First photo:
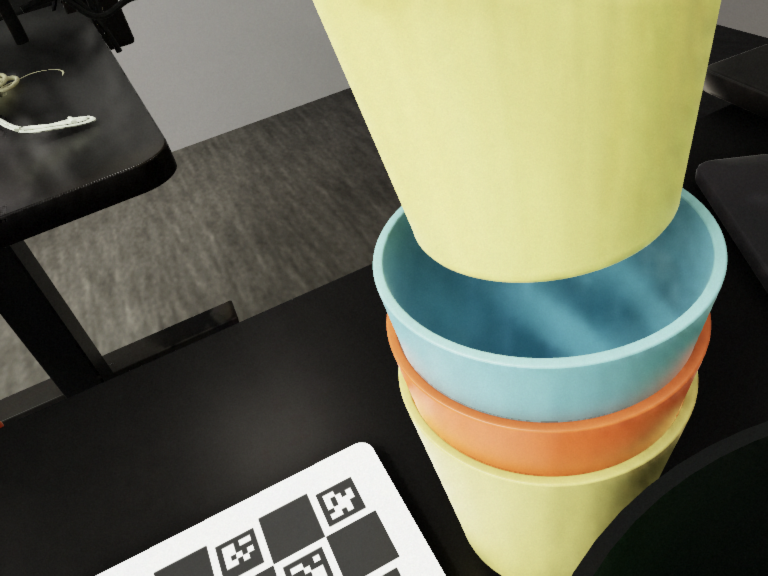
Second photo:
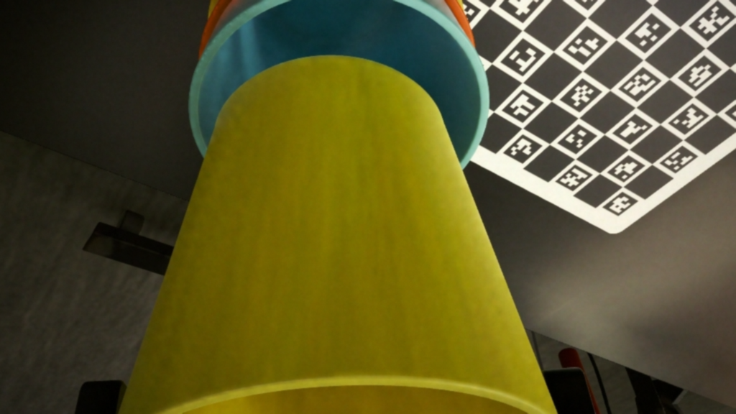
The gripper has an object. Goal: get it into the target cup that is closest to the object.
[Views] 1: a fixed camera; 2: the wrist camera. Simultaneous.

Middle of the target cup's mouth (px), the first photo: (537, 239)
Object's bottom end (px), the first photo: (538, 207)
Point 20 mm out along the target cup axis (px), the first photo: (536, 163)
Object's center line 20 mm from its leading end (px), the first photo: (529, 126)
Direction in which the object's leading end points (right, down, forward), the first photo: [0.25, 0.77, 0.59]
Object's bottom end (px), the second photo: (330, 143)
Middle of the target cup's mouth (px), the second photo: (341, 124)
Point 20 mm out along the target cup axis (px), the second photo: (345, 176)
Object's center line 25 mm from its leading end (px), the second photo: (332, 221)
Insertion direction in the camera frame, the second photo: [-0.07, -0.72, 0.70]
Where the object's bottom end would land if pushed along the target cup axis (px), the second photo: (330, 126)
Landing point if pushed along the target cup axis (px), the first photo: (539, 231)
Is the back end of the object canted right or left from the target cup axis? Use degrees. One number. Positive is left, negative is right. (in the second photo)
+0.7
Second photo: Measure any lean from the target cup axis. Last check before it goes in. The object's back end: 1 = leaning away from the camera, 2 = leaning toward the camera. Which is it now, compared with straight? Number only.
1
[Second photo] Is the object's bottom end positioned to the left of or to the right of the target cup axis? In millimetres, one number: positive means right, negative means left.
-3.1
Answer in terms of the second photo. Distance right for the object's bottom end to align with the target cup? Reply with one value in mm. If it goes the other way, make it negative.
+3.1
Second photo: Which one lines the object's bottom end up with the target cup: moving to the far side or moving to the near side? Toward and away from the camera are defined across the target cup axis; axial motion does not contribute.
Near side
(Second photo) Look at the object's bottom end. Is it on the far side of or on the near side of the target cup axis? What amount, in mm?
0.7 mm to the far side
